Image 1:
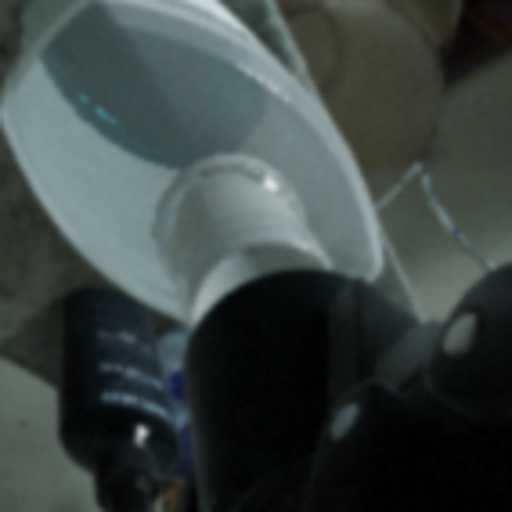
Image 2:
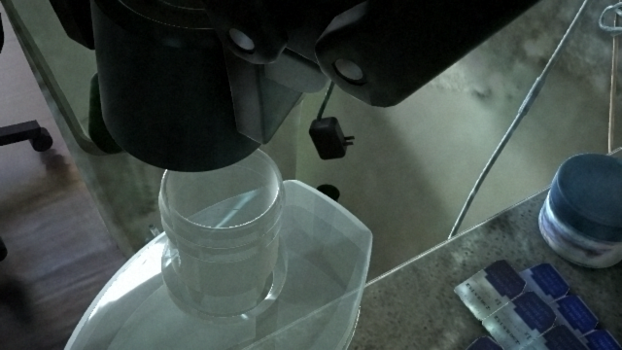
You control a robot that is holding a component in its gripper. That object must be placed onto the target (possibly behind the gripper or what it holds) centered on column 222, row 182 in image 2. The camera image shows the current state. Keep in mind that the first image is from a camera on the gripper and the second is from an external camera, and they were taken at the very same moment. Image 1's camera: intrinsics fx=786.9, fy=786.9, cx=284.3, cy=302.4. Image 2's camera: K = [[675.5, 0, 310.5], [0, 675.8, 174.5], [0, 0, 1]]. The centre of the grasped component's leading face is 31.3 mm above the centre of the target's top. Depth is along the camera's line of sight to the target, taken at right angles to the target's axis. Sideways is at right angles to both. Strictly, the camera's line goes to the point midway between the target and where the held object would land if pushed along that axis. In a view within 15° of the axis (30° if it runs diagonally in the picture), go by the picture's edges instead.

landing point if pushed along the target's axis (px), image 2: (197, 189)
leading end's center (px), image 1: (291, 359)
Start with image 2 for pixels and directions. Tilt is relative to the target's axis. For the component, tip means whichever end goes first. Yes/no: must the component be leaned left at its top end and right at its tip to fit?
yes
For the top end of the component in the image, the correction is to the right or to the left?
left
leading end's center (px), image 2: (189, 106)
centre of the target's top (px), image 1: (264, 307)
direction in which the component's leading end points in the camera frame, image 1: [-0.17, -0.57, 0.80]
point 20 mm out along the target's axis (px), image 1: (287, 355)
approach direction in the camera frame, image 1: [-0.26, -0.49, 0.83]
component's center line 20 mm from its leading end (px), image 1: (312, 434)
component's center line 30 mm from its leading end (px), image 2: (192, 10)
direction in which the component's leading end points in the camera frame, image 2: [-0.16, 0.60, 0.79]
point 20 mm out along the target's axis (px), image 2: (219, 132)
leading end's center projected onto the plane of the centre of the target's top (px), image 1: (254, 282)
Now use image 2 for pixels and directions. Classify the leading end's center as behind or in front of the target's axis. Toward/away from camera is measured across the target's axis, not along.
in front
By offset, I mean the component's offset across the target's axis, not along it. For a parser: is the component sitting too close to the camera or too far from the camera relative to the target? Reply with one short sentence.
It is too close to the camera.
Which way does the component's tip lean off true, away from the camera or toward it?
Away
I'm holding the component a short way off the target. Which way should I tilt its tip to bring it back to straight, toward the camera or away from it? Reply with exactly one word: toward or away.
toward
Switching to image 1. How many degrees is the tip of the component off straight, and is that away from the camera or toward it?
3°, toward the camera
